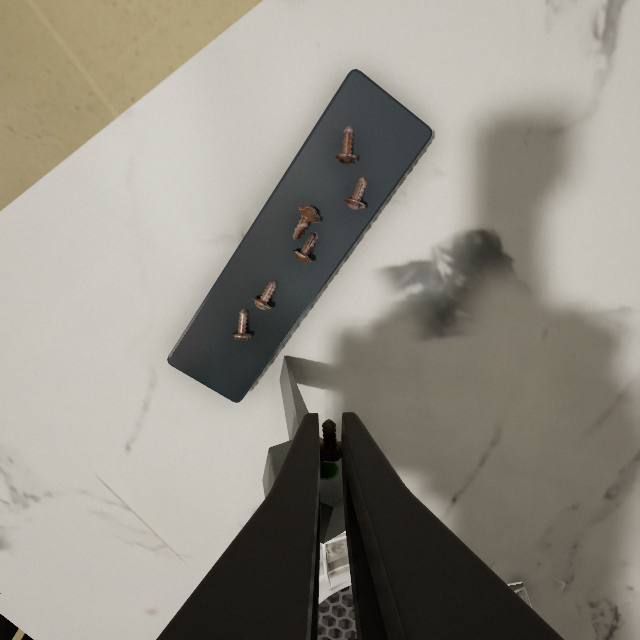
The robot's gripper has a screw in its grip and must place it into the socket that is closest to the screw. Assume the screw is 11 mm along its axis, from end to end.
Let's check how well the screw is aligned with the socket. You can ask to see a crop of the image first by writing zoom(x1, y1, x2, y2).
zoom(240, 390, 410, 560)
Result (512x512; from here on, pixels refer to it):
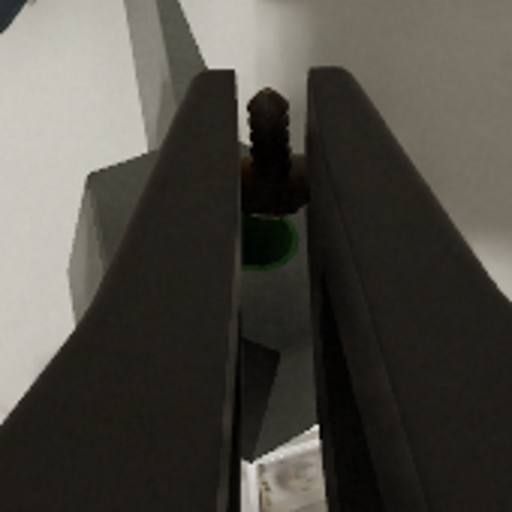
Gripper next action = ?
Tilt the screw's rear end 13° to the right and 10° further from the camera, pivoting on its leading end. Shift the screw 1.9 mm to the left and 9.2 mm further from the camera. Then push it straight in.
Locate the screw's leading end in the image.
(272, 198)
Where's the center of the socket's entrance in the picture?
(241, 229)
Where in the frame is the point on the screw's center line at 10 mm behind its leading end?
(267, 99)
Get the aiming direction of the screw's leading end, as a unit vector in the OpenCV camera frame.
[0.05, 0.89, 0.46]
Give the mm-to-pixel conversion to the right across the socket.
11.3
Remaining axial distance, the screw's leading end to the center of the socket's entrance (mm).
10.5 mm
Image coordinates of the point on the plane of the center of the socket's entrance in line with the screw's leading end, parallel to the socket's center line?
(245, 303)
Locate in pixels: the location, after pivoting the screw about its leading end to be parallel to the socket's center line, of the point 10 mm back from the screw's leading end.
(300, 92)
